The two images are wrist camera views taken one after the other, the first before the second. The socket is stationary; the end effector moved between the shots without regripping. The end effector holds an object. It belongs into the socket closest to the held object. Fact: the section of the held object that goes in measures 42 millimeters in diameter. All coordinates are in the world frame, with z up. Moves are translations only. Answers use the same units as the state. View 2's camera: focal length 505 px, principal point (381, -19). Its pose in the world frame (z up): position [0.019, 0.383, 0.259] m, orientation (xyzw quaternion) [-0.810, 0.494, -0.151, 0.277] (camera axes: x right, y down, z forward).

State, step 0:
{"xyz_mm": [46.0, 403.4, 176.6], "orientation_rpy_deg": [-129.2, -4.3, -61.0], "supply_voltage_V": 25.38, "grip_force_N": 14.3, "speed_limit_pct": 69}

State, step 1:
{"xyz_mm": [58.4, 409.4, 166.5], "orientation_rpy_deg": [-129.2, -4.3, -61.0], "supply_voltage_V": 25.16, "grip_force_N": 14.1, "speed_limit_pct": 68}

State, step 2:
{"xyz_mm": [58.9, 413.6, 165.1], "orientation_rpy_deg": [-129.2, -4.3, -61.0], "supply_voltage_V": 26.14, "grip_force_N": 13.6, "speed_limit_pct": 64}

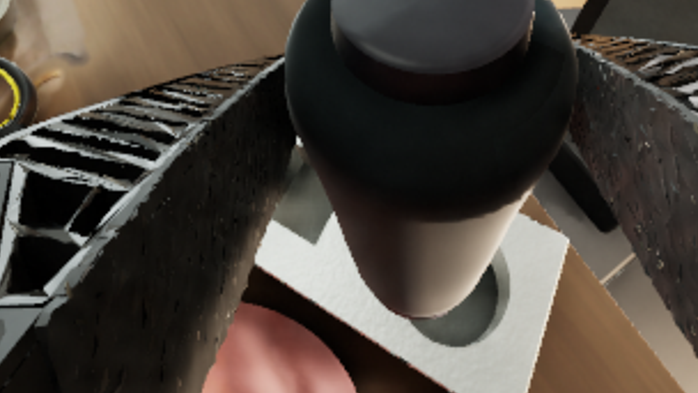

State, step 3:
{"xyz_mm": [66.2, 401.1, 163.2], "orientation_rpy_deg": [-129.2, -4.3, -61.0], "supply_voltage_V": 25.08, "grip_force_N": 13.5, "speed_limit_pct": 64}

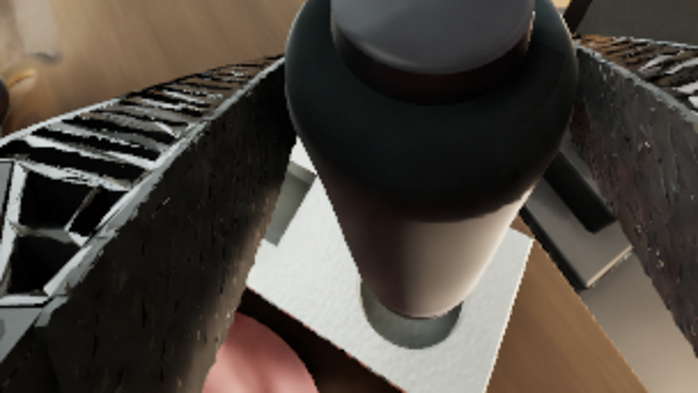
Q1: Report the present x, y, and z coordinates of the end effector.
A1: [66.2, 401.1, 163.2]
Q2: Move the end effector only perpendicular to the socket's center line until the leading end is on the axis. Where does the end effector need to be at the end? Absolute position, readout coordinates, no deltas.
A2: [62.3, 400.3, 163.2]
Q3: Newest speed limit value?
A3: 64%
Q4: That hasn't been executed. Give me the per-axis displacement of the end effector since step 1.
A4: [7.8, -8.3, -3.3]
